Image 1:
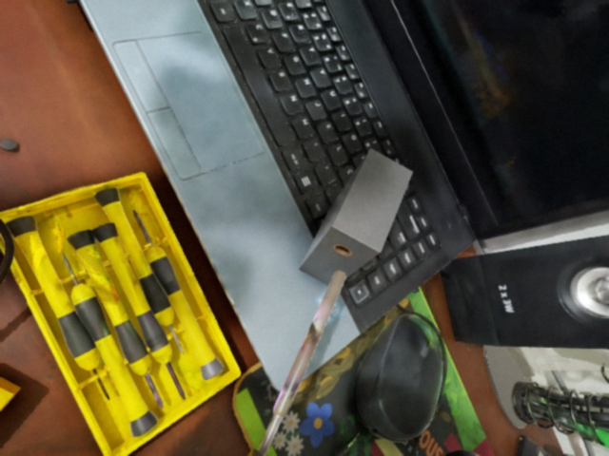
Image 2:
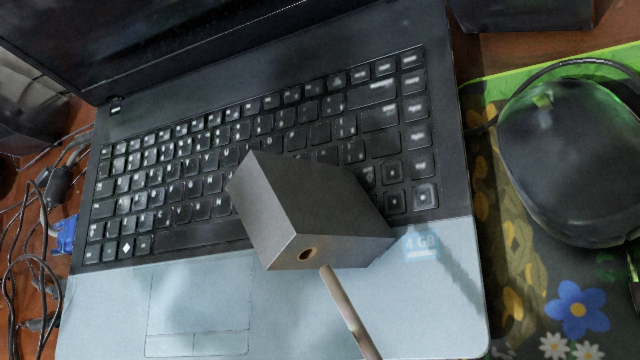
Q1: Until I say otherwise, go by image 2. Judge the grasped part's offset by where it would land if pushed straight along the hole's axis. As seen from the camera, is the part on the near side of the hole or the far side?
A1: near

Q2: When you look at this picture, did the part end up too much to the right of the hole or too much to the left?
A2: right

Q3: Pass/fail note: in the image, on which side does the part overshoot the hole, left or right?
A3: Right
